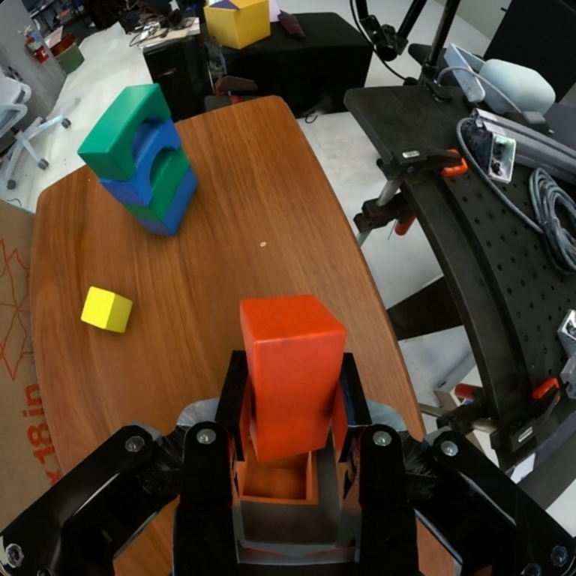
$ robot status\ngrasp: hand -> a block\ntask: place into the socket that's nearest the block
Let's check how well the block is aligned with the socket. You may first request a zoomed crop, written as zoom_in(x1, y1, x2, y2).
zoom_in(130, 226, 480, 576)
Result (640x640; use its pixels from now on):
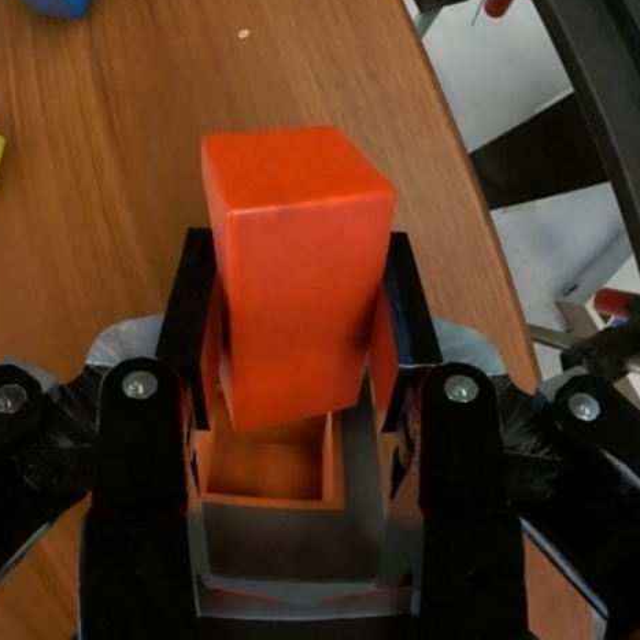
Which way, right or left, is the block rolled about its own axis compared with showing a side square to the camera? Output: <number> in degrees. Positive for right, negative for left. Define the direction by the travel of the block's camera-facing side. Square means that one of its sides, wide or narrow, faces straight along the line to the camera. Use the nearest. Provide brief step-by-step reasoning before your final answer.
Across its leading end, its midline runs from x=221, y=385 to x=336, y=364
Square to the camera, that would run from x=220, y=371 to x=339, y=377
So it's rolled about 18° right
Final answer: +18
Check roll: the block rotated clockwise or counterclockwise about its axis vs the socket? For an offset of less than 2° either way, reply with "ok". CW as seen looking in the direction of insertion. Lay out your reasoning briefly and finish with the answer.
Across its leading end, its midline runs from x=221, y=385 to x=336, y=364
Matched to the socket, that would run from x=220, y=371 to x=339, y=378
So it's rolled about 19° counterclockwise
Final answer: counterclockwise
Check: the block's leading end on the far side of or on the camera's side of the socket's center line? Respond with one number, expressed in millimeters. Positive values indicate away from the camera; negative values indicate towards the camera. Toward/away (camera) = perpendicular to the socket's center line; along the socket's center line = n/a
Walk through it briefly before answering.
Leading end at x=280, y=375, socket at x=266, y=442
Gap along the axis ≈ 10.4 mm
Pushed straight in, it lands at x=278, y=400
Its miss has a component of 42.7 px away from the camera
Scale that way ≈ 3.09 px/mm
Offset = 42.7 / 3.09 = 13.8 mm
Final answer: +13.8
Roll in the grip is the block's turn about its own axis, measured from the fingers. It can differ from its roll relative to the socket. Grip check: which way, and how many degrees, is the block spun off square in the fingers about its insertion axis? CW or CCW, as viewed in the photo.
CCW 17°
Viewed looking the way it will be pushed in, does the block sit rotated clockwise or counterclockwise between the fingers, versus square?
counterclockwise
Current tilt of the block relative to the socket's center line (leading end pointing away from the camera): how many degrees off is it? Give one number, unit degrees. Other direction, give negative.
+1
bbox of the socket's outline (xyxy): [190, 389, 333, 501]
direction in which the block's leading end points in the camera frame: [-0.04, 0.93, 0.36]
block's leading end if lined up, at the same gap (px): x=266, y=419
